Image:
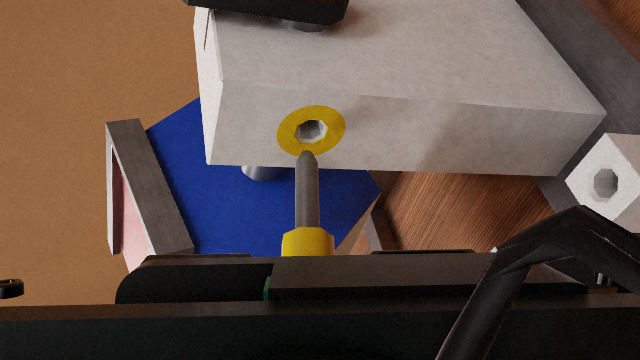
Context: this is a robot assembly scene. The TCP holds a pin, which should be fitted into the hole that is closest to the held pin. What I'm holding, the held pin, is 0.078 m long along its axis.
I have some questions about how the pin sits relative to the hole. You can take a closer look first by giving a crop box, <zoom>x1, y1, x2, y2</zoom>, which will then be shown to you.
<zoom>260, 90, 380, 210</zoom>
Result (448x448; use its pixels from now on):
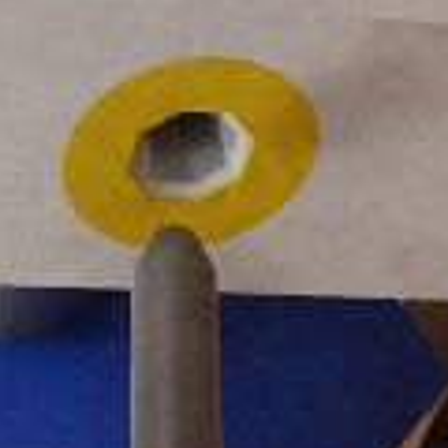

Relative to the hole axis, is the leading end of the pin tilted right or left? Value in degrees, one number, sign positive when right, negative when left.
11

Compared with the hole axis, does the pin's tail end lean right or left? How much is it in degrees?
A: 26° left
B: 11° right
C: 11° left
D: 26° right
C

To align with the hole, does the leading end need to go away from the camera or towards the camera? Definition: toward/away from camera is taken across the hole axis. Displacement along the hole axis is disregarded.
towards

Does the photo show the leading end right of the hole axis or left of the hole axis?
left

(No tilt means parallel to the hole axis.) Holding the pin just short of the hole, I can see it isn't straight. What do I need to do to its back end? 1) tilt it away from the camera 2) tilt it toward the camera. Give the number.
2

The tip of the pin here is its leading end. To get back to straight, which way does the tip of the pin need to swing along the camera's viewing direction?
Away from the camera
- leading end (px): (174, 236)
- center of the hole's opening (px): (191, 157)
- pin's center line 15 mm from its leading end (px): (175, 361)
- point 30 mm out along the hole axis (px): (256, 386)
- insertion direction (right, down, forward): [-0.20, -0.74, 0.64]
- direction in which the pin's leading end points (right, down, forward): [-0.02, -0.80, 0.60]
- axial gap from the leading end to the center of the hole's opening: 0.009 m
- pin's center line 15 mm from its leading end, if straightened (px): (204, 351)
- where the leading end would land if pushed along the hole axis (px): (157, 174)
